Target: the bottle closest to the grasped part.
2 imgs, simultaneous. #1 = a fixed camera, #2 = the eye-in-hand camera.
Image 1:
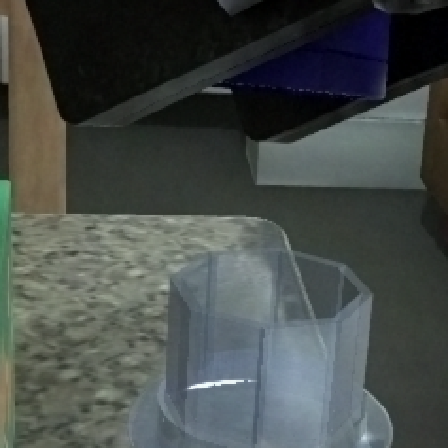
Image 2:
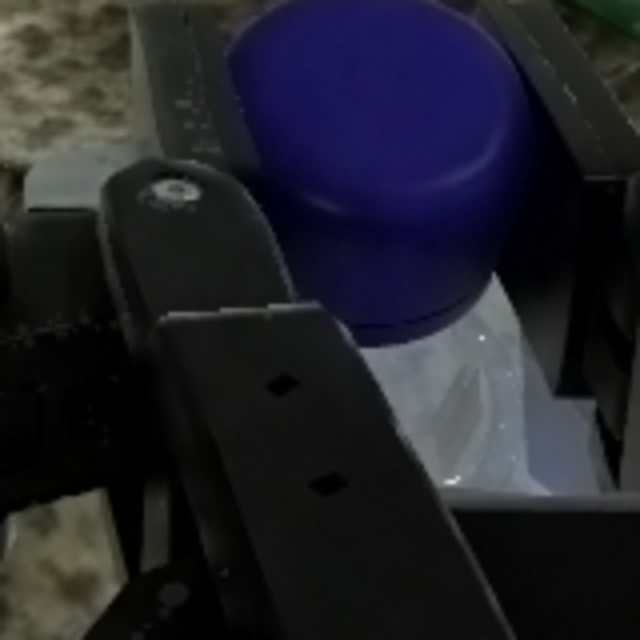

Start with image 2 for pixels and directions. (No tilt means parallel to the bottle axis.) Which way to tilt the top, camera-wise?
Toward the camera.

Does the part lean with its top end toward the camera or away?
away

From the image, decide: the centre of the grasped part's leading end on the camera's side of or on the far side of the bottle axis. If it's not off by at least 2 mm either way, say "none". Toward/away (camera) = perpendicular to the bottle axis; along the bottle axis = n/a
far side

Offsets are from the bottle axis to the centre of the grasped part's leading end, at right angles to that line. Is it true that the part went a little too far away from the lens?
Yes

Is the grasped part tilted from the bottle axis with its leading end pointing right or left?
left

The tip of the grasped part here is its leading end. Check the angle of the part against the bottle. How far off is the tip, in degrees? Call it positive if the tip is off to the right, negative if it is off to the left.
-15°

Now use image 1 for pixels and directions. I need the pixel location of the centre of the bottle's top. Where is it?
(273, 285)

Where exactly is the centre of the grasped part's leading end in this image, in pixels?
(256, 88)

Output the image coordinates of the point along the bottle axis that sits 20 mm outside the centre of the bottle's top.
(284, 124)

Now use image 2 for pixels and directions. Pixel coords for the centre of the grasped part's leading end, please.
(347, 219)

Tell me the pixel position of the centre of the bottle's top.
(362, 351)

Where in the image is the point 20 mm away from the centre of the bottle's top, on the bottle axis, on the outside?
(343, 278)

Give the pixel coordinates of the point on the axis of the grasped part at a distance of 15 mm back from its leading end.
(368, 125)

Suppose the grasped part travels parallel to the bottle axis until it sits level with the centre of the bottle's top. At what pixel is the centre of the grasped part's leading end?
(369, 306)

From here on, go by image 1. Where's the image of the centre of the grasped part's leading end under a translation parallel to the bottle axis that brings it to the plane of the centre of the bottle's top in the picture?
(245, 270)
